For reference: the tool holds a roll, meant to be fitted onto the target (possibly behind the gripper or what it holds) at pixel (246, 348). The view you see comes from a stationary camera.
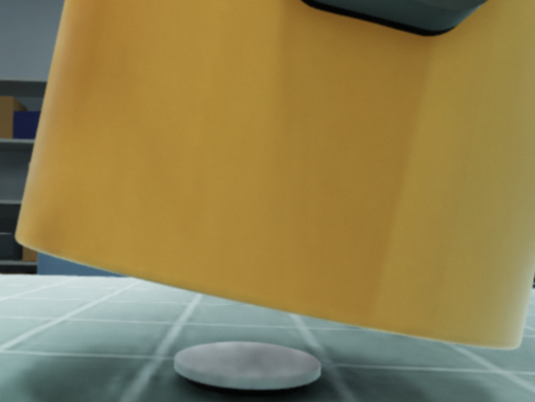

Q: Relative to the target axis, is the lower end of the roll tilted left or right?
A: Left

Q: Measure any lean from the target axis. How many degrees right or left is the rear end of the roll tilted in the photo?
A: 10° right.

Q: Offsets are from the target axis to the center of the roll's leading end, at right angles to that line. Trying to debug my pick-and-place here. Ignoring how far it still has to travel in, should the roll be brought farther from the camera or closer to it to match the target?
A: Closer

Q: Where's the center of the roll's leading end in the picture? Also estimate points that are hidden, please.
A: [254, 288]

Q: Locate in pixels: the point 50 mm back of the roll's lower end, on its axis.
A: [303, 50]

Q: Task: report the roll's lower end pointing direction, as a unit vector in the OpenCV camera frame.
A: [-0.20, 0.98, -0.01]

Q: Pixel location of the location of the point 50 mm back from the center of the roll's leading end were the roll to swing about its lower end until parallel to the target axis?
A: [261, 41]

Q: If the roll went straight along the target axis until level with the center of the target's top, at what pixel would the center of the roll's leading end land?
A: [252, 344]

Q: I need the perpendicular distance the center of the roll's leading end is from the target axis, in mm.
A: 3.9 mm
